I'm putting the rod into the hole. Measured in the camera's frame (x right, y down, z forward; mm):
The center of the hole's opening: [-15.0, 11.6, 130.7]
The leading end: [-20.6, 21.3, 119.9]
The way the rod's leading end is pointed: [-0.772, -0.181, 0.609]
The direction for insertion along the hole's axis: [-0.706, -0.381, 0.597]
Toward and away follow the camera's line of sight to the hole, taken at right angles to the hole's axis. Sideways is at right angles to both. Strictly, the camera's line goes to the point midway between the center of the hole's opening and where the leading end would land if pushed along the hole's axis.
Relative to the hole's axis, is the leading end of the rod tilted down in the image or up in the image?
down
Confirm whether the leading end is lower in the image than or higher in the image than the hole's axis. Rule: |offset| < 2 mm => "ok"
lower
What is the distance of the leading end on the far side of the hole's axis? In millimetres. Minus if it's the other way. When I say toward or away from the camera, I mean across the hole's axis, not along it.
-6.0
